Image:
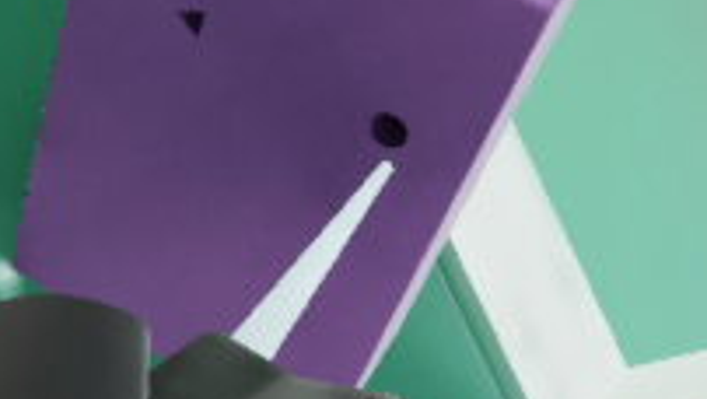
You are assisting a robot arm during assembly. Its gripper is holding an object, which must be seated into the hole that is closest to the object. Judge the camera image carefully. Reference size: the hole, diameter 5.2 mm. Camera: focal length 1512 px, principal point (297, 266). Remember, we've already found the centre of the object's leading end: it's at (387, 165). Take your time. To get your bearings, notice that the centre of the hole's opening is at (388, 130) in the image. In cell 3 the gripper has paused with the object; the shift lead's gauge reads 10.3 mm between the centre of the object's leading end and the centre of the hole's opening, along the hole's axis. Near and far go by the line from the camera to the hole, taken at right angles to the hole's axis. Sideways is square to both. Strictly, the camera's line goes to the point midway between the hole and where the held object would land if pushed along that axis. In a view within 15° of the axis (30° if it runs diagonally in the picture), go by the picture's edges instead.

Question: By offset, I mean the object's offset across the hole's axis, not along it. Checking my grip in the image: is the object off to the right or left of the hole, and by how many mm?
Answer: Right, 2.4 mm

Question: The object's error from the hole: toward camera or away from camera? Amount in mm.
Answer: Toward camera, 4.6 mm.

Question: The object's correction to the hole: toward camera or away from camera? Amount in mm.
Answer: Away from camera, 4.6 mm.

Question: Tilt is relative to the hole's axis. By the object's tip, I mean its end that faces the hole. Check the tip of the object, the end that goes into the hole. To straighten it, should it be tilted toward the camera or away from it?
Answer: Away from it

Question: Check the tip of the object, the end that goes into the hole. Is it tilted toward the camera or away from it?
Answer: Toward the camera

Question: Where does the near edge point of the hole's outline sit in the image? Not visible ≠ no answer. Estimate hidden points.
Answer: (397, 117)

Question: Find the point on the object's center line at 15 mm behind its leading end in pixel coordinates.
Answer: (319, 257)

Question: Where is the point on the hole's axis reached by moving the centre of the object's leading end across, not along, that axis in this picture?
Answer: (354, 177)

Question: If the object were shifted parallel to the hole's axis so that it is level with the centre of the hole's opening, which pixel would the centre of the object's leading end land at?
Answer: (421, 118)

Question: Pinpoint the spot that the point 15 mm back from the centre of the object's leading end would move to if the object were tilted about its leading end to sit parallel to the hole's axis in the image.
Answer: (334, 241)

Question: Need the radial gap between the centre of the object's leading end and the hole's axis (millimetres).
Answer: 5.2
